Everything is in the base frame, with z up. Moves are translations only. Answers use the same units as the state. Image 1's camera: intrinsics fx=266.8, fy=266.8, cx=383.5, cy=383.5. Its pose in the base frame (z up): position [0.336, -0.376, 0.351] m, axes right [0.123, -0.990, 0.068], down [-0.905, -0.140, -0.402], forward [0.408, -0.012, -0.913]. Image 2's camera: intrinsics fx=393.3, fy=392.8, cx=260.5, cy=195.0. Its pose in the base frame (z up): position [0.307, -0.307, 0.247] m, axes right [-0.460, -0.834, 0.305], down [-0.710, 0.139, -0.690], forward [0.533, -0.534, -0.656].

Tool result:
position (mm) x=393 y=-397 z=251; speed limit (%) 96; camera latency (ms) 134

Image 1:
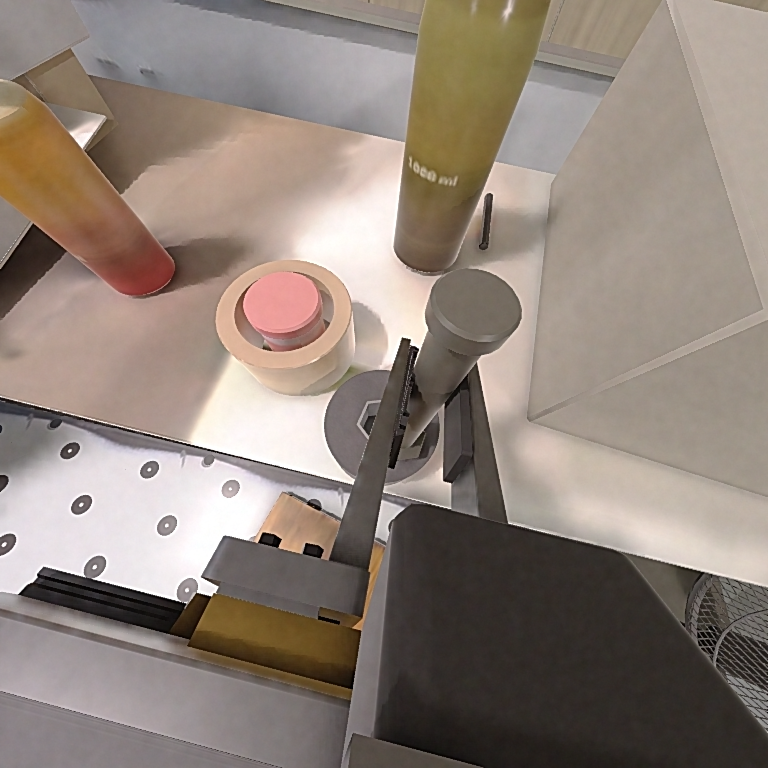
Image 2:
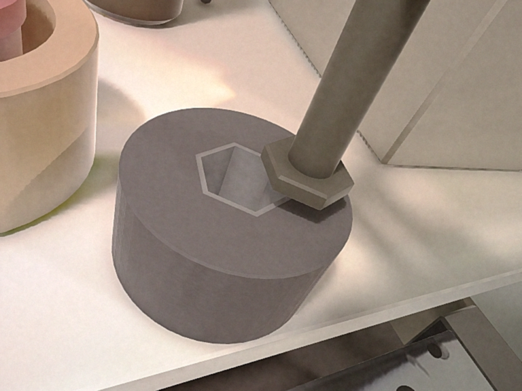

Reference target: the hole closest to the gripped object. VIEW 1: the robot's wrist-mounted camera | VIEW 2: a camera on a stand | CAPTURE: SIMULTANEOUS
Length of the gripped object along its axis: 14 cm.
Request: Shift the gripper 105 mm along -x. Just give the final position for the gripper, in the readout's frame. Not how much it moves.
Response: x=288 y=-397 z=251

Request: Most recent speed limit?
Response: 96%

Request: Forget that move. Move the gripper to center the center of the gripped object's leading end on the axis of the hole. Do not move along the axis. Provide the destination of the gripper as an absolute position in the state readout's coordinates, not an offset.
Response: x=407 y=-383 z=251
